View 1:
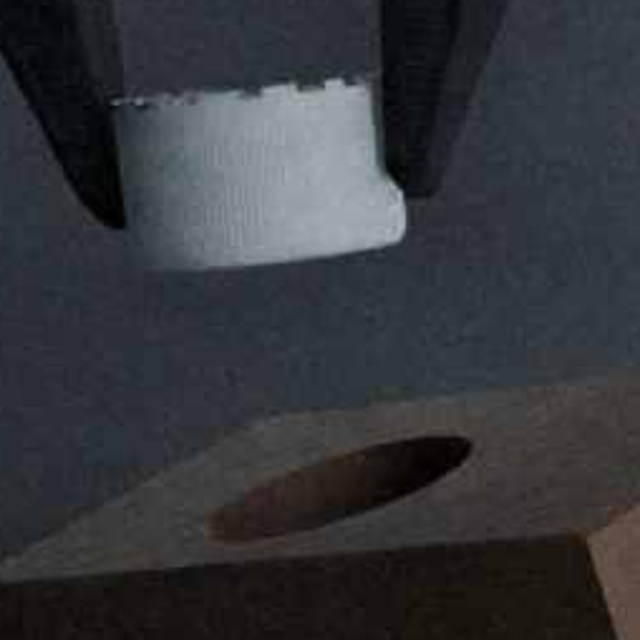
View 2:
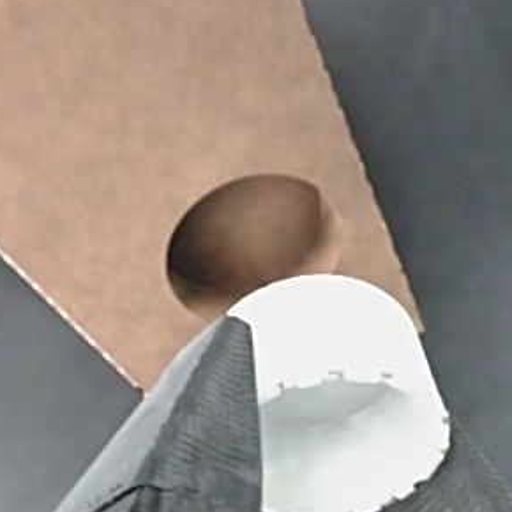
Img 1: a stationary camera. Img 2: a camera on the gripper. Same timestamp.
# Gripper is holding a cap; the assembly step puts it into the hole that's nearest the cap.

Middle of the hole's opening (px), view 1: x=337, y=487
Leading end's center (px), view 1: x=270, y=255
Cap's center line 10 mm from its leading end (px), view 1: x=259, y=163
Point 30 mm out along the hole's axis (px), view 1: x=253, y=231
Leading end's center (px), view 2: x=311, y=354
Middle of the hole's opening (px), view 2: x=257, y=255
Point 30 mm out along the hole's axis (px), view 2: x=318, y=376
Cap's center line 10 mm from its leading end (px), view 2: x=321, y=407
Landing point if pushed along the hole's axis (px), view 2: x=256, y=246
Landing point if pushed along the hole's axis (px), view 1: x=346, y=488

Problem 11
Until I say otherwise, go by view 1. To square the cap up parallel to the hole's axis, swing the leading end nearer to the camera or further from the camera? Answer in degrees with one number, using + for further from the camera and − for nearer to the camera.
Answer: 5

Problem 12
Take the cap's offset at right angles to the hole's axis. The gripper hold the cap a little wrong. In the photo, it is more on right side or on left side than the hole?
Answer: Right side

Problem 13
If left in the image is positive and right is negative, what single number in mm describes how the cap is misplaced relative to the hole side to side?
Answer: -0.9 mm

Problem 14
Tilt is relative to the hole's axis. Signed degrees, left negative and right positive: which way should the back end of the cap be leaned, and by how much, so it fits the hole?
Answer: -12°

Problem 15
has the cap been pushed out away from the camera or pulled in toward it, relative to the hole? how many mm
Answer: pulled in toward the camera, 1.7 mm

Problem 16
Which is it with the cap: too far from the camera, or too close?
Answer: Too close to the camera, 1.7 mm.

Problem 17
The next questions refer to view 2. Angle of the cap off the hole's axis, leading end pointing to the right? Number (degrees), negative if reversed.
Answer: 12

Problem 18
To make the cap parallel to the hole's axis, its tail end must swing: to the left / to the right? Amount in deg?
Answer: 12° right
